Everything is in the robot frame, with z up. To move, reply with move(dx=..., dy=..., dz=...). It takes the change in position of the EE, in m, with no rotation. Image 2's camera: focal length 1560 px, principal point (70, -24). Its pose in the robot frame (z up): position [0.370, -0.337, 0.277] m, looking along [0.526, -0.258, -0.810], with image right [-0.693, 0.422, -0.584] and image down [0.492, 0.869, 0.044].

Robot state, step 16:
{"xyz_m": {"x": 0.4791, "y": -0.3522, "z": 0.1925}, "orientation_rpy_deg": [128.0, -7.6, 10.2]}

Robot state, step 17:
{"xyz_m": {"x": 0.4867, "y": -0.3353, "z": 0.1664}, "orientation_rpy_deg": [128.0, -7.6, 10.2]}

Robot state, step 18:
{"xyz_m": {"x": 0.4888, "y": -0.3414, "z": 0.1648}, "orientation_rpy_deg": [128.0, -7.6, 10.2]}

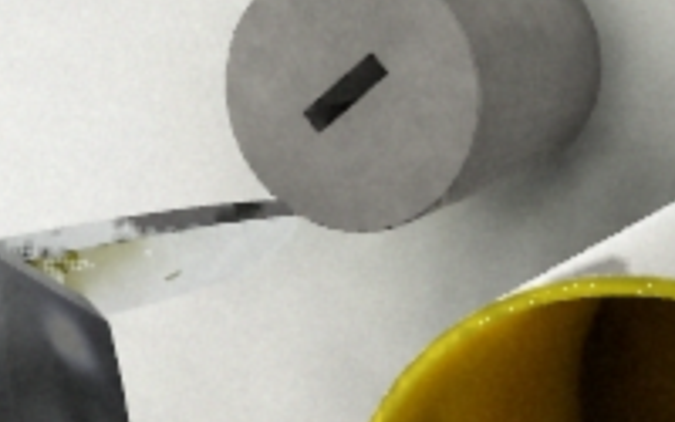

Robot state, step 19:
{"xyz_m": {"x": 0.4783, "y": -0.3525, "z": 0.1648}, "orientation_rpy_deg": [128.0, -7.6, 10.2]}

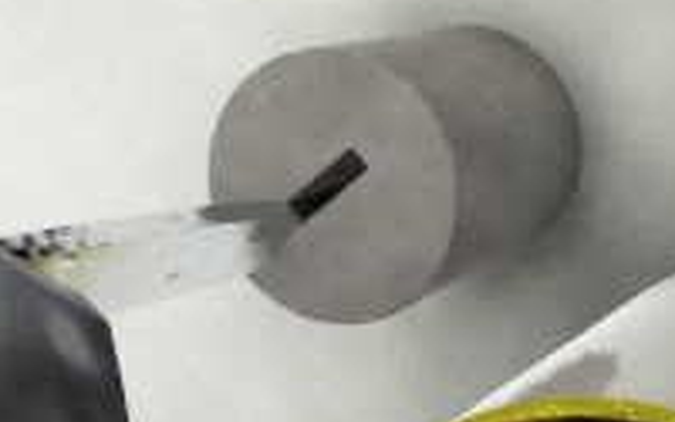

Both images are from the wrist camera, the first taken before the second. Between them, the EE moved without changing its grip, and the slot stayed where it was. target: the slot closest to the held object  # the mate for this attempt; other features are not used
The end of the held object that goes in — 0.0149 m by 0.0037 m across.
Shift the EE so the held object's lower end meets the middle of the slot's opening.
move(dx=-0.0033, dy=-0.0039, dz=-0.0142)
